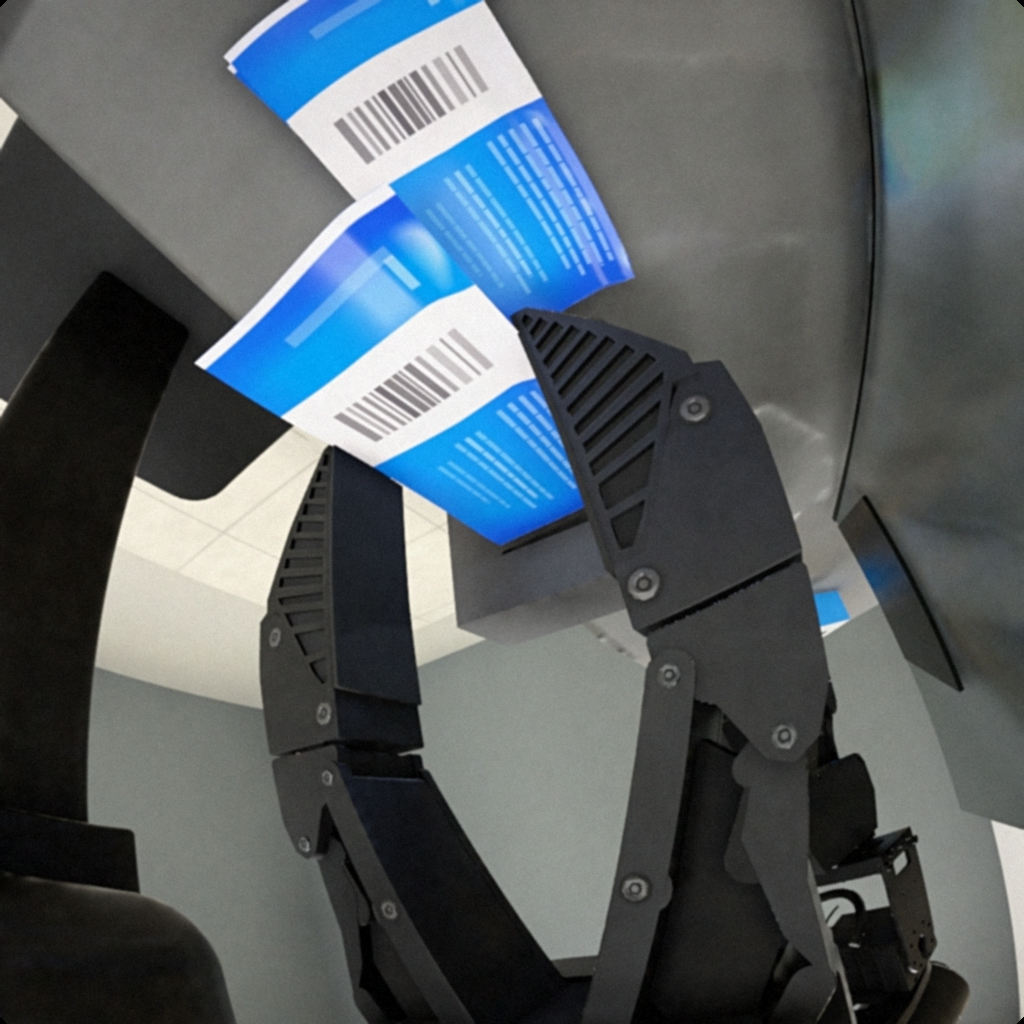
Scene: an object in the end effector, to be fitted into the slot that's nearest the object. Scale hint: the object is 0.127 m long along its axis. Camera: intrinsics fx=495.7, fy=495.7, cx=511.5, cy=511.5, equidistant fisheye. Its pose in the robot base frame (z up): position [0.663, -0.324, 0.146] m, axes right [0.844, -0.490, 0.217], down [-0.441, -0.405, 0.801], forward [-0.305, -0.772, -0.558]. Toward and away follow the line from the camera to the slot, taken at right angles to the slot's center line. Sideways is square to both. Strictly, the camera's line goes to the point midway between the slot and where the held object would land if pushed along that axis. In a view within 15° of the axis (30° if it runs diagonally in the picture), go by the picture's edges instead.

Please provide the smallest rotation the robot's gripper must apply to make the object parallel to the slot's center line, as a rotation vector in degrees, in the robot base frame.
[-3, 0, -2]
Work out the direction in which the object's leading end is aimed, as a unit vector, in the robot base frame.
[0.03, -1.00, -0.05]
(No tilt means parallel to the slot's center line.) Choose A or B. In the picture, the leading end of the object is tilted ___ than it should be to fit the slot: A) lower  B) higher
B
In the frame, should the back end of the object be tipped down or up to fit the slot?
up
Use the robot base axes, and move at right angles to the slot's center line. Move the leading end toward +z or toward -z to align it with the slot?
+z
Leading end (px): (566, 515)
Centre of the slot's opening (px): (568, 523)
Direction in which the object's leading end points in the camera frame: [0.51, 0.35, 0.79]
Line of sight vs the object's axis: 32°
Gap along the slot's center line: 4.0 mm
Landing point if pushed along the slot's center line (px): (571, 519)
